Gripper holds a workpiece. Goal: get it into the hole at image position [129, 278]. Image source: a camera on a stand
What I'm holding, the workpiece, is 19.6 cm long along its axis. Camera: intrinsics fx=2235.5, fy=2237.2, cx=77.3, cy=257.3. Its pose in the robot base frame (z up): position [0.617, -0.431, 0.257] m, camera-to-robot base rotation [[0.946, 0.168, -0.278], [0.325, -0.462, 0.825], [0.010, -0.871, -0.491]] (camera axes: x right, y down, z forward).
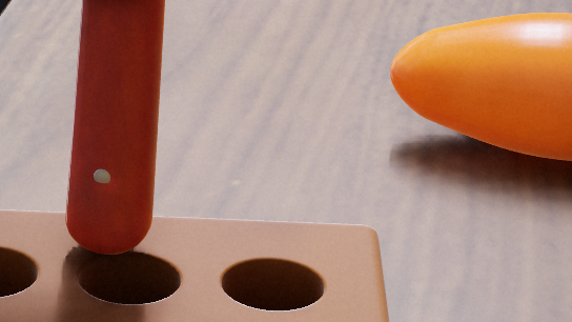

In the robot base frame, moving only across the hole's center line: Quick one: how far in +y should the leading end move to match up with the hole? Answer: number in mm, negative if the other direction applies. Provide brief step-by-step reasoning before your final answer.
Move right ≈ 4.5 mm, along [0.95, 0.30, 0.00]
Move away from the camera ≈ -9.9 mm, along [-0.30, 0.95, 0.00]
y: 4.5 × 0.3 + -9.9 × 0.95 = -8.1 mm
Final answer: -8.1
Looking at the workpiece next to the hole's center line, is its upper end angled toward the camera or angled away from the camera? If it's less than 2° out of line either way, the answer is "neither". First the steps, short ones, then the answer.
If it were straight, the workpiece would be seen about 61° from end-on
It's seen about 60° from end-on
Its upper end leans 61 - 60 = 1° toward the camera, so its leading end points away from the camera
Final answer: neither
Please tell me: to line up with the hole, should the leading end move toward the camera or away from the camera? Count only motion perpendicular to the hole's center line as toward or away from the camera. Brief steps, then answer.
Leading end at [107, 245], hole at [129, 278]
Gap along the axis ≈ 1.7 mm
Pushed straight in, it lands at [107, 252]
Its miss has a component of 24.8 px away from the camera
Scale that way ≈ 2.51 px/mm
Offset = 24.8 / 2.51 = 9.9 mm
Final answer: Toward
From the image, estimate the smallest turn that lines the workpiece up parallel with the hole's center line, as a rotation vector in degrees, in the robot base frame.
[-1, -2, 0]
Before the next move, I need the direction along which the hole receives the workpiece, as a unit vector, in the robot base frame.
[0.00, 0.00, -1.00]
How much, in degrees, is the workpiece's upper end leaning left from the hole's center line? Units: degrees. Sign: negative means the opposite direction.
-1
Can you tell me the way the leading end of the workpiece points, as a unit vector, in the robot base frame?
[-0.03, 0.02, -1.00]
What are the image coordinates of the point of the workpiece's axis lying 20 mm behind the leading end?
[111, 156]
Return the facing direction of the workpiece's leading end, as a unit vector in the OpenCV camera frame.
[-0.03, 0.86, 0.51]
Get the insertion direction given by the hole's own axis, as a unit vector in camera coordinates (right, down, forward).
[-0.01, 0.87, 0.49]
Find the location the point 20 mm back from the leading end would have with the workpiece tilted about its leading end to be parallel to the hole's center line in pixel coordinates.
[109, 154]
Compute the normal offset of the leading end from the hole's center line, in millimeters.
10.9
